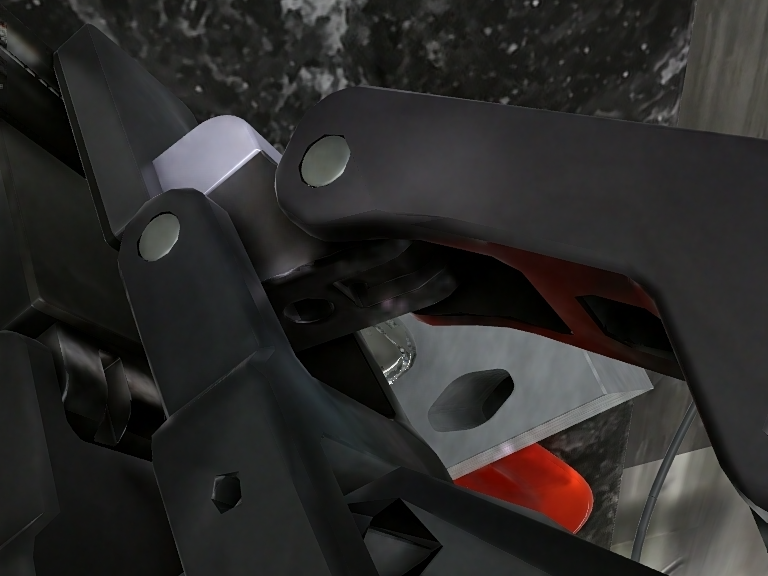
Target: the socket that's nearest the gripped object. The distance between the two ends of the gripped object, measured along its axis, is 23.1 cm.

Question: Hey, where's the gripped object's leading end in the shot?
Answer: (392, 376)
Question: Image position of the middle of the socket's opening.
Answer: (469, 400)
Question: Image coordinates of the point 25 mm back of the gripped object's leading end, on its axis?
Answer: (327, 325)
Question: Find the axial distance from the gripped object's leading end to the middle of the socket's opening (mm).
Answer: 18.0 mm
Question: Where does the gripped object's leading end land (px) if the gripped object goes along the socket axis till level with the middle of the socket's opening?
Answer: (428, 375)
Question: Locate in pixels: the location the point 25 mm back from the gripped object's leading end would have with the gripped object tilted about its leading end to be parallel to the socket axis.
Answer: (328, 378)
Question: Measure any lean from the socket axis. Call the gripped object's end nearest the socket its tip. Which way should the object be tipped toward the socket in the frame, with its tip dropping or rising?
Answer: rising
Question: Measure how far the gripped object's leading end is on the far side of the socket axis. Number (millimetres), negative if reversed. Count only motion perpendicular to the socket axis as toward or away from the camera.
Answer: 10.0
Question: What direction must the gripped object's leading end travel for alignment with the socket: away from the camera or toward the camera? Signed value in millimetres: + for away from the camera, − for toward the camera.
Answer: -10.0
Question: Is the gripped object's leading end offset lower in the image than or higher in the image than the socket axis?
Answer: higher
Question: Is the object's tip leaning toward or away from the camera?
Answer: It's leaning toward the camera.
